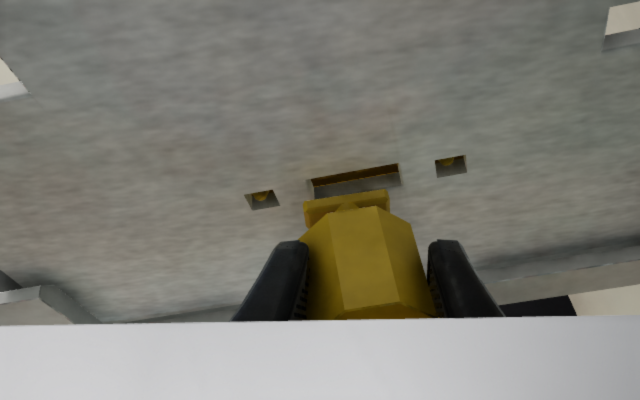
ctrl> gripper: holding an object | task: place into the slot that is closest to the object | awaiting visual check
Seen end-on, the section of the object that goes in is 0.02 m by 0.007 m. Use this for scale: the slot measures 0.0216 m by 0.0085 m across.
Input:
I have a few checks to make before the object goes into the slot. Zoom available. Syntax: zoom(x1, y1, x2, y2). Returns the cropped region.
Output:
zoom(220, 150, 460, 390)
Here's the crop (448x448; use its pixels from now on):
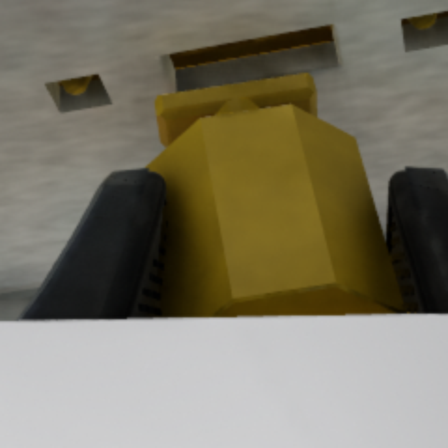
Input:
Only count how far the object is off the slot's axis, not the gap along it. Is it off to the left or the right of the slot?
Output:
left
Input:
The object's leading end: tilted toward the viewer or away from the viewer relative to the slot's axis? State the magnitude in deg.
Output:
Away, 8.6 degrees
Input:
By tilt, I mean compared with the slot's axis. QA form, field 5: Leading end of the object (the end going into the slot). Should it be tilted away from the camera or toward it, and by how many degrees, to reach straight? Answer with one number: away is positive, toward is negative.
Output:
-8.6°
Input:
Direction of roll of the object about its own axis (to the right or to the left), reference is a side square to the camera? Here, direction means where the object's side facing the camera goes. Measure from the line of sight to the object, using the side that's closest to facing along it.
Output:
Right
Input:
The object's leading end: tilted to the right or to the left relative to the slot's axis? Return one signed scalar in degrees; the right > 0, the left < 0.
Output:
-4.3
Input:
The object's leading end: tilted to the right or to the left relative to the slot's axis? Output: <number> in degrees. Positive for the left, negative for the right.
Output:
4.3
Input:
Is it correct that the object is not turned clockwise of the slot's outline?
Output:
No
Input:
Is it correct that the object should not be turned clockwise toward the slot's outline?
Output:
Yes
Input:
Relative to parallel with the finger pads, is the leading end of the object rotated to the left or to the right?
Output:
Left
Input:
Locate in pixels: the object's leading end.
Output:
[233, 97]
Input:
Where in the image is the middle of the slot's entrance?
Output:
[251, 63]
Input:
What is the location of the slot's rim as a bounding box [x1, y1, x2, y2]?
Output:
[162, 27, 338, 96]
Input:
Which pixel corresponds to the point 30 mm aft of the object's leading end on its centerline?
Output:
[274, 293]
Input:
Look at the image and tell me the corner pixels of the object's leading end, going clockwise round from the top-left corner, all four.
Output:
[152, 90], [311, 66], [312, 104], [158, 127]
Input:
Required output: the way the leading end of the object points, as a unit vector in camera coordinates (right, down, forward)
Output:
[-0.12, -0.72, 0.69]
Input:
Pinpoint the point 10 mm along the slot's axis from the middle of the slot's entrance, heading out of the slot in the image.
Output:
[259, 128]
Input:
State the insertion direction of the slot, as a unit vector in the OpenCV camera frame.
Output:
[-0.07, -0.82, 0.57]
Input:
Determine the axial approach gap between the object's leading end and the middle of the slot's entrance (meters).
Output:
0.0049 m
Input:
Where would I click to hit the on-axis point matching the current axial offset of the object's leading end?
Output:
[255, 94]
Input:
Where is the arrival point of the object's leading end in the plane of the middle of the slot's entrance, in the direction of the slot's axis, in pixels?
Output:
[230, 66]
